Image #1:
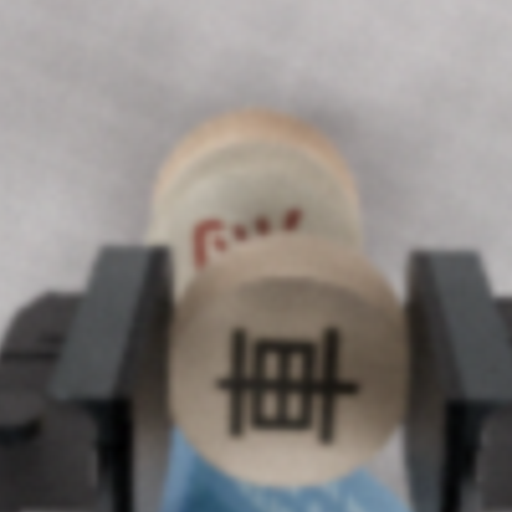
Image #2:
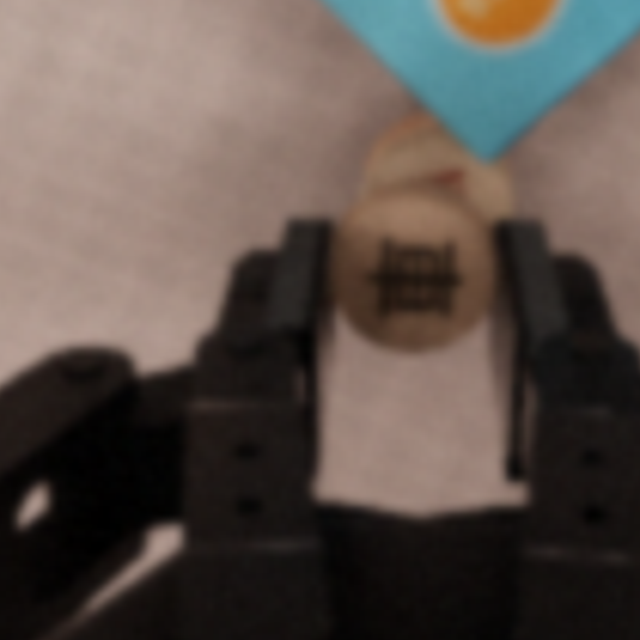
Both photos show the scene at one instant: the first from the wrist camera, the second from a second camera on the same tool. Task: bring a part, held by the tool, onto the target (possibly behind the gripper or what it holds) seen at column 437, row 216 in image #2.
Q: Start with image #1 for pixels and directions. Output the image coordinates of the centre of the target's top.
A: (254, 269)

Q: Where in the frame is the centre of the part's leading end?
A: (289, 335)

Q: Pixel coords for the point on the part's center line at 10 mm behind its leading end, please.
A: (288, 383)

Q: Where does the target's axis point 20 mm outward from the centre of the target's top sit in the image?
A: (252, 348)

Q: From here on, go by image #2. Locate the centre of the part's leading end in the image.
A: (412, 253)

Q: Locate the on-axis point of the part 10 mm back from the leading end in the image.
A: (413, 277)

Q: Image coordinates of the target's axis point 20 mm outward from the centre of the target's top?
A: (437, 264)

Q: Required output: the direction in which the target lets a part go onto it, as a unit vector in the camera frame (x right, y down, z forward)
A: [0.08, -0.40, 0.91]

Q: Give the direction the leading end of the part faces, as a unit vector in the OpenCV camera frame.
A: [0.06, -0.37, 0.93]

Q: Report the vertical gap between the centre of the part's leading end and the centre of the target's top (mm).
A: 16.6

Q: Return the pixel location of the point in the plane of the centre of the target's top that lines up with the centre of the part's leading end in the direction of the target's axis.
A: (413, 214)

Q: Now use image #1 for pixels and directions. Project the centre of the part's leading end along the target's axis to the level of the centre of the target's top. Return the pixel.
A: (287, 271)

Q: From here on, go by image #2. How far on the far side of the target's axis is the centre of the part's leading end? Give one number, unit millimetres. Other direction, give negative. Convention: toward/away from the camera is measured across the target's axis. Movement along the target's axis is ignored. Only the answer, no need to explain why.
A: -0.3

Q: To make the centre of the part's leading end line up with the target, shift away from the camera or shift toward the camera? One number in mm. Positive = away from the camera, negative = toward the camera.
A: 0.3

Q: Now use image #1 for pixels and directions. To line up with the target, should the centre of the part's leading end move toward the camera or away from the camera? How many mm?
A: 0.3 mm toward
